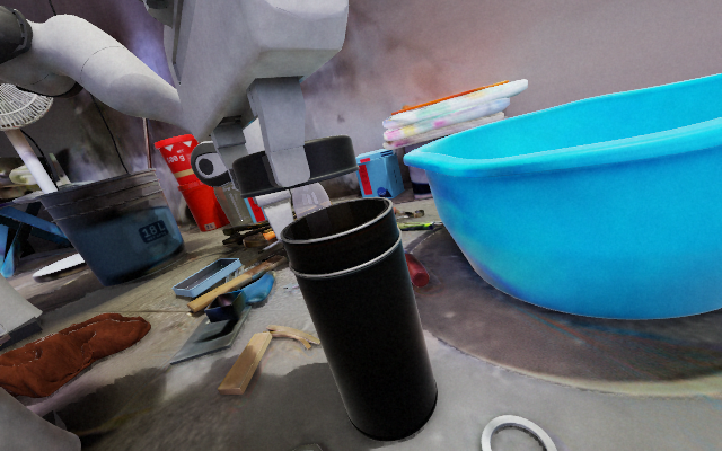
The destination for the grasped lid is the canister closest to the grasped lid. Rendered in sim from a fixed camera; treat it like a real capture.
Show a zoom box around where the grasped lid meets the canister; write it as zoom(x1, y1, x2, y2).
zoom(200, 50, 460, 310)
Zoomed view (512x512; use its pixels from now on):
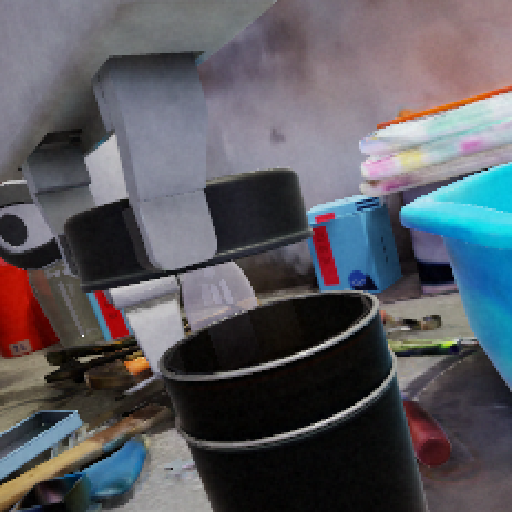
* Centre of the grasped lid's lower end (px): (201, 262)

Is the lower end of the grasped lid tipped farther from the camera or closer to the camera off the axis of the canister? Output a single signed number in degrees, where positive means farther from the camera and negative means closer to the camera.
-4.5

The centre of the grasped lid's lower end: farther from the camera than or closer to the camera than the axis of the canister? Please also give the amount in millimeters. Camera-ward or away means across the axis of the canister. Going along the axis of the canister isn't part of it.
Unclear from this view: probably between 11.0 mm farther and 24.0 mm farther. A closer look or another angle would help.
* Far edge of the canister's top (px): (256, 304)

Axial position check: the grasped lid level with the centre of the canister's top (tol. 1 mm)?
No

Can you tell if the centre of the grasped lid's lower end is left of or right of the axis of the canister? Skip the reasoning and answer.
Left

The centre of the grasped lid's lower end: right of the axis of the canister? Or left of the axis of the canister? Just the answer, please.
Left
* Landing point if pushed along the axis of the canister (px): (224, 330)
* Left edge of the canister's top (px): (156, 361)
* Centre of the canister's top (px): (267, 327)
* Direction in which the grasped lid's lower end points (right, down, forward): [0.22, 0.95, 0.23]
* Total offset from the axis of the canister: 20.4 mm
